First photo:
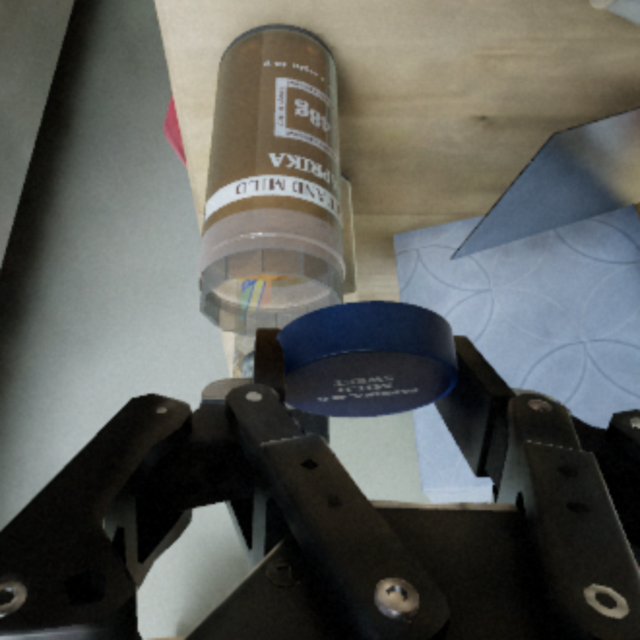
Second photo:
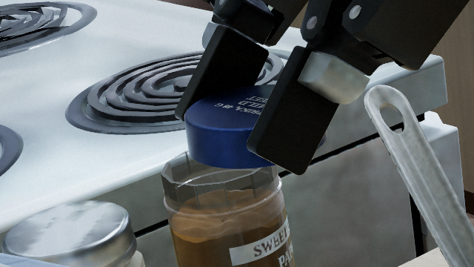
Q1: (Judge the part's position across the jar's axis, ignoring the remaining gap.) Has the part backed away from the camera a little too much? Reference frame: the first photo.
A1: No

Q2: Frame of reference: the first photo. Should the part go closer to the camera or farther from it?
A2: Farther

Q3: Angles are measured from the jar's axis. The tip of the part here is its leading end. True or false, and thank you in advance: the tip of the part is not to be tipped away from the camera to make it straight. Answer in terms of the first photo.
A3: True

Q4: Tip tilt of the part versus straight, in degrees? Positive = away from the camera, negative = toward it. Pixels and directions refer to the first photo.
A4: +2°

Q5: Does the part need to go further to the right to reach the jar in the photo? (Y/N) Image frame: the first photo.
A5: N

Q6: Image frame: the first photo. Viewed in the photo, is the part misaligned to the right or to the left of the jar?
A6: Right

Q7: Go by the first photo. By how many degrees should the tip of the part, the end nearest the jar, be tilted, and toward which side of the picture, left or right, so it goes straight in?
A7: 2° to the right

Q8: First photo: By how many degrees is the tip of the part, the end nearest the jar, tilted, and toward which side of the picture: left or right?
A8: 2° to the left

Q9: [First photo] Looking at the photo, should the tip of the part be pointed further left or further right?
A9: It should be pointed further right.
